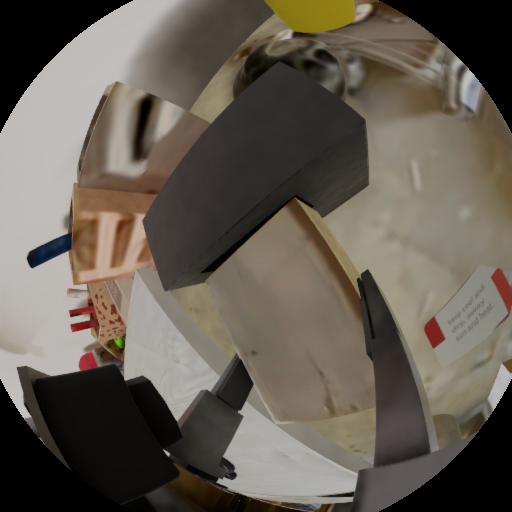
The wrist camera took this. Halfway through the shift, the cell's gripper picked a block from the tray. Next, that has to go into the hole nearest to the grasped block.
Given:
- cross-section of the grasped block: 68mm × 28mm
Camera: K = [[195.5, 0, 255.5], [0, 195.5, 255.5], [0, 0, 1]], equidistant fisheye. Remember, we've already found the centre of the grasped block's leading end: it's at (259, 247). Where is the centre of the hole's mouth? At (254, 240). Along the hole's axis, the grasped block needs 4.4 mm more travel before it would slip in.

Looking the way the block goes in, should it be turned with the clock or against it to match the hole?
With it

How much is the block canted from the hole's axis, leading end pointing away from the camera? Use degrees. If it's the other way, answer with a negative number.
8.1

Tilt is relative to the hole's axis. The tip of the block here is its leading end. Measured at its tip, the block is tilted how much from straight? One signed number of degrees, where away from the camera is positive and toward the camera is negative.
+8.1°

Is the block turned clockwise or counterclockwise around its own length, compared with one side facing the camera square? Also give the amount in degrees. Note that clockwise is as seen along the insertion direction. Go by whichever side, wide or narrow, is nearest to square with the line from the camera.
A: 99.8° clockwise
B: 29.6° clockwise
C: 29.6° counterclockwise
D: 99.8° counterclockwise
C
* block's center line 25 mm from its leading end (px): (281, 288)
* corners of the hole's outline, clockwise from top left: (199, 273), (295, 194), (314, 206), (230, 268)
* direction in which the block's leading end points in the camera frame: [-0.43, -0.83, 0.36]
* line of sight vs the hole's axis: 72.8°
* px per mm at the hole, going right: 1.9
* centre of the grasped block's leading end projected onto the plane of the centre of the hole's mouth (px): (255, 240)
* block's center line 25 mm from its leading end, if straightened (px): (281, 288)
